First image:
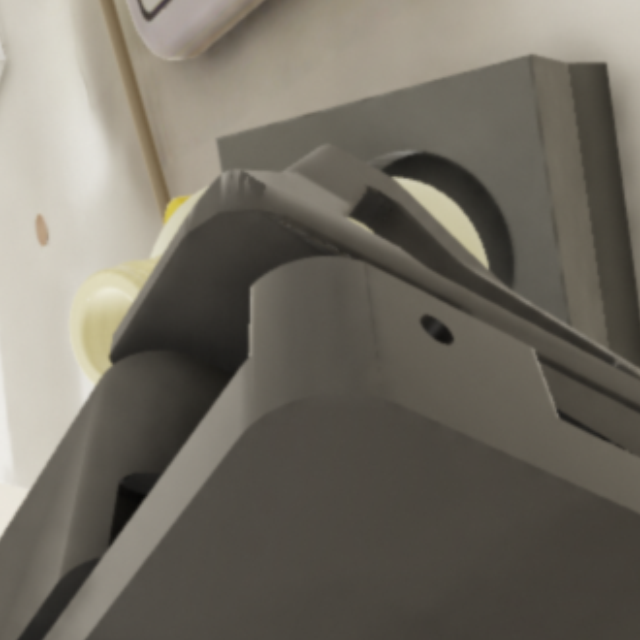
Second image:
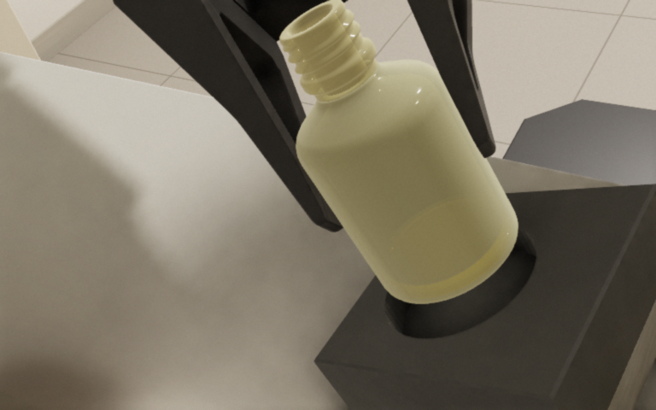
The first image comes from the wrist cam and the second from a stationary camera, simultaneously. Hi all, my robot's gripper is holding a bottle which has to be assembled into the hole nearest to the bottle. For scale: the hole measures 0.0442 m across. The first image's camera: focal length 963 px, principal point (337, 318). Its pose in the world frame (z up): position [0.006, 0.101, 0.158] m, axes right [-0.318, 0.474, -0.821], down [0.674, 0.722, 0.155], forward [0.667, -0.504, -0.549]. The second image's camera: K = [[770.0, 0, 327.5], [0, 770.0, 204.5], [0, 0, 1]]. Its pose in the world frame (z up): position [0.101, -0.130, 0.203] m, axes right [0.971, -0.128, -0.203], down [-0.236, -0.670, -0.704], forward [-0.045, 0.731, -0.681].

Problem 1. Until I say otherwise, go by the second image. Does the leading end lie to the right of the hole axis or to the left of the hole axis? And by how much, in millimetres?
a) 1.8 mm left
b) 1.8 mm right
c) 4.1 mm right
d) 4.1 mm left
b
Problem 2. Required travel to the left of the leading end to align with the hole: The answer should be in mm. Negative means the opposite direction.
1.8
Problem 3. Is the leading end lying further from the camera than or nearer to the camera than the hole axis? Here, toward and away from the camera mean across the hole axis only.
Further
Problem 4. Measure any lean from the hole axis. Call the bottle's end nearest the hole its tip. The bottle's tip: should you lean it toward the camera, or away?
toward
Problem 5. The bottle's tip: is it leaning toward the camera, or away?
away
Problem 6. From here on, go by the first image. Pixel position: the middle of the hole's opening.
(408, 264)
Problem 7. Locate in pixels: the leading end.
(399, 282)
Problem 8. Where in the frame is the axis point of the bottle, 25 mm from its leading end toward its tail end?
(325, 295)
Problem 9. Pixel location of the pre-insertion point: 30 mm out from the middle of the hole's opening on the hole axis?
(325, 280)
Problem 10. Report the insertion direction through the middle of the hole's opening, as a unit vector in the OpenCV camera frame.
[0.54, -0.14, 0.83]
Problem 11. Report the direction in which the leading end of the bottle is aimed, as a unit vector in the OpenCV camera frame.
[0.55, -0.12, 0.82]
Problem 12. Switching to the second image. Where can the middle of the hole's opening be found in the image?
(457, 276)
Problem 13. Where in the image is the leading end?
(450, 252)
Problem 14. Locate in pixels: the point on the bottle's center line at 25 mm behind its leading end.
(408, 182)
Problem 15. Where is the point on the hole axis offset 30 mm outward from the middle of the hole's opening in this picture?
(405, 191)
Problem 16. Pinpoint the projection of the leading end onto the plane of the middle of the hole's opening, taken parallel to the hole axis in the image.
(460, 269)
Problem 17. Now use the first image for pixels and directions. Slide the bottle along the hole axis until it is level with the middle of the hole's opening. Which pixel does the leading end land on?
(413, 279)
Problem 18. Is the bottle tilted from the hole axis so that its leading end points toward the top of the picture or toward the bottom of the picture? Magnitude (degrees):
1 degree down
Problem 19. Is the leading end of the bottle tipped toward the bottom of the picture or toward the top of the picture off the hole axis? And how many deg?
1 degree down
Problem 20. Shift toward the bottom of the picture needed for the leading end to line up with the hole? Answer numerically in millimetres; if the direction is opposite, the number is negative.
-3.1
